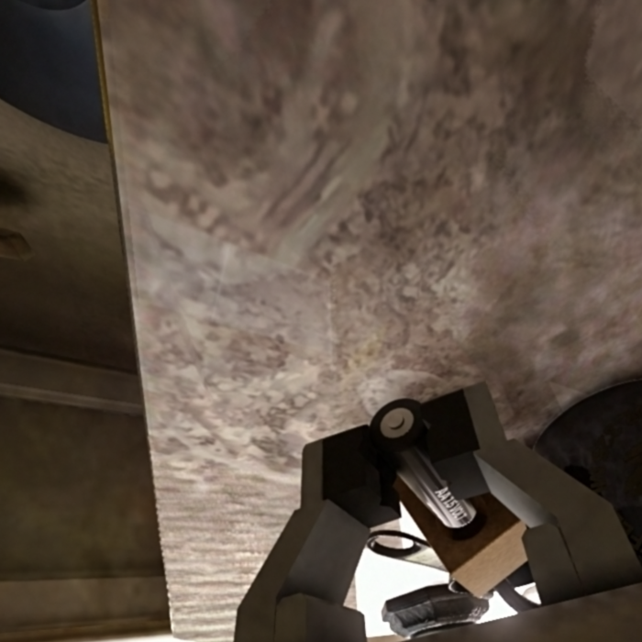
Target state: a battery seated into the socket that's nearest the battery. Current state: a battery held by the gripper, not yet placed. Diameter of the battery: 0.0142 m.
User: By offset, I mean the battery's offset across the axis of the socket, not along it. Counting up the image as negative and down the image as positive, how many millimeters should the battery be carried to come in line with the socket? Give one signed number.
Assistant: +1.7 mm
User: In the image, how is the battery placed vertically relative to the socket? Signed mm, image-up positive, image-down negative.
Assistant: +1.7 mm
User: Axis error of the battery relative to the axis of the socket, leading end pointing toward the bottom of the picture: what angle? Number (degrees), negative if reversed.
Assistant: 0
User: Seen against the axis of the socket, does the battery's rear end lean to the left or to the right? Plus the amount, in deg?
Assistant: left, 1°
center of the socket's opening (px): (460,514)
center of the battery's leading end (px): (456,507)
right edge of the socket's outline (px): (487,511)
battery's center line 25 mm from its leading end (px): (432,473)
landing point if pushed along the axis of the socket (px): (458,510)
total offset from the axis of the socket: 1.8 mm
